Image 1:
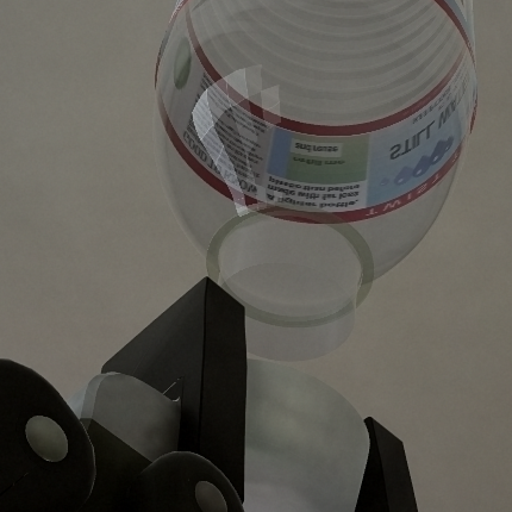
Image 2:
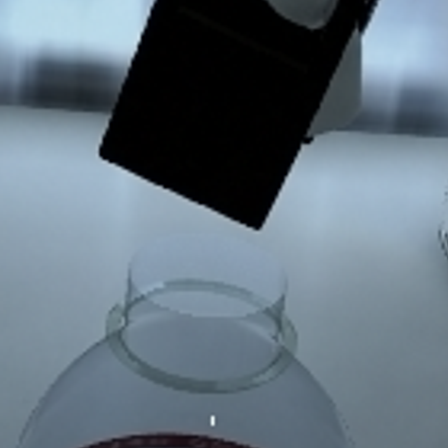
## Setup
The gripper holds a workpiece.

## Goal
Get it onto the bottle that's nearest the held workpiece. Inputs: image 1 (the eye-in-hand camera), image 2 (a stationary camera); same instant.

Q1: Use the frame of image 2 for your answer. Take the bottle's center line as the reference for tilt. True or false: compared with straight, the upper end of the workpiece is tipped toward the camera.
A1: False

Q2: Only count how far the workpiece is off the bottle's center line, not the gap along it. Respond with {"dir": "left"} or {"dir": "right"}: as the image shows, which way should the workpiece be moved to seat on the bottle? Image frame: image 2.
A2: {"dir": "left"}

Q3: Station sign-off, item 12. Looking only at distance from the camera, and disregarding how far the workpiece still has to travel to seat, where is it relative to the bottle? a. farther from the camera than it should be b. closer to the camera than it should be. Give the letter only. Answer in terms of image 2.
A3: a

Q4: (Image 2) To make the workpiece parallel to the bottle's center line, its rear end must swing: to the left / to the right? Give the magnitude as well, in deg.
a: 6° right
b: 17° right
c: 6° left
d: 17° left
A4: a

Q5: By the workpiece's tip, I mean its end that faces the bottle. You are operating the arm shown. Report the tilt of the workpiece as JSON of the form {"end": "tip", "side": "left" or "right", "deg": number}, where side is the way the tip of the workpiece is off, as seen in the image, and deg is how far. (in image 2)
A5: {"end": "tip", "side": "right", "deg": 6}

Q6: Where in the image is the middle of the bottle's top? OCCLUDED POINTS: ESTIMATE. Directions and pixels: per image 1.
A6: (284, 314)

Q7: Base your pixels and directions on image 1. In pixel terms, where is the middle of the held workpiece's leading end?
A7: (267, 424)

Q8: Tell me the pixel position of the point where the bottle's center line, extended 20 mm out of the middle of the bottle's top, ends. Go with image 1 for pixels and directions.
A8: (271, 415)

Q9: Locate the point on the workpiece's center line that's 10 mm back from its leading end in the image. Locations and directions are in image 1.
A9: (249, 487)

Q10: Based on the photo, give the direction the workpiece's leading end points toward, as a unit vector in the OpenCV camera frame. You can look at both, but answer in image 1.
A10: [0.19, -0.68, 0.71]

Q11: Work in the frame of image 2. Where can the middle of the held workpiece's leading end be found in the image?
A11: (253, 107)

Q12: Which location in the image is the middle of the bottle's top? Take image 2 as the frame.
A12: (208, 272)

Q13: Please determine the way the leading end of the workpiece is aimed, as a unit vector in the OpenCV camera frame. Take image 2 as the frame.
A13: [-0.02, 0.98, 0.22]

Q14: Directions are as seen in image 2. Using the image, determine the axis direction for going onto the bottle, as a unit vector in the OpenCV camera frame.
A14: [-0.12, 0.95, 0.30]

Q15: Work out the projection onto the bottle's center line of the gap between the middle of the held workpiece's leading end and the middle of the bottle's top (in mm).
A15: 24.9

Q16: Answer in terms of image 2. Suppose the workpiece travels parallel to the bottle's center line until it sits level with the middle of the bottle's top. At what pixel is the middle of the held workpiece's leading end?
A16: (233, 267)

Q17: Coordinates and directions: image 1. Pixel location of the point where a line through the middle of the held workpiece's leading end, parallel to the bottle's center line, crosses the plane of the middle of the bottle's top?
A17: (284, 295)
